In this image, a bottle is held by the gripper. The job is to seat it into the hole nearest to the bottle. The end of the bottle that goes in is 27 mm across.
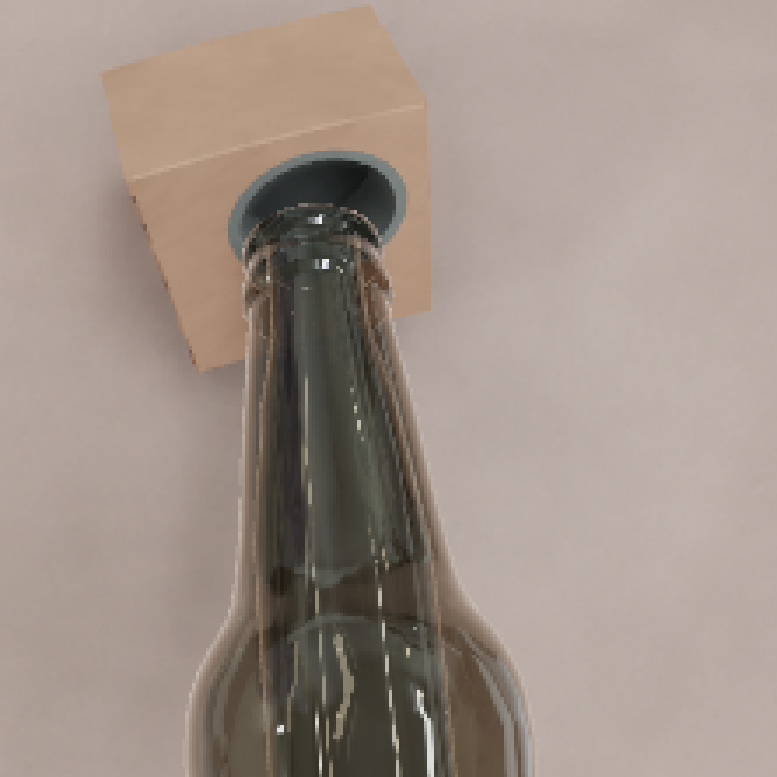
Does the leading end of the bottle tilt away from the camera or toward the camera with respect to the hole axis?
Toward
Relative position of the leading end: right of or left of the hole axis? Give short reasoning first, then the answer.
Leading end at (311, 244), hole at (318, 218)
Gap along the axis ≈ 4.4 mm
Pushed straight in, it lands at (305, 228)
Its miss has a component of 16.1 px left
Scale that way ≈ 5.35 px/mm
Offset = 16.1 / 5.35 = 3.0 mm
=> Left
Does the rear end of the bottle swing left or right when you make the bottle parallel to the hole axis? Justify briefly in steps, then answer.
Leading end at (311, 244)
50 mm back along its center line: (335, 476)
If it were straight, that would be at (390, 457)
The difference has a component of 59.0 px left
At about 6.17 px/mm, that's 59.0 / 6.17 = 9.6 mm
Its rear end leans asin(9.6 / 50) = 11° that way, so its leading end points right
=> Right
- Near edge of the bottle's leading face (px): (293, 201)
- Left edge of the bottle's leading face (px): (245, 258)
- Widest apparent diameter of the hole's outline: 160 px
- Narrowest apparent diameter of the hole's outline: 107 px
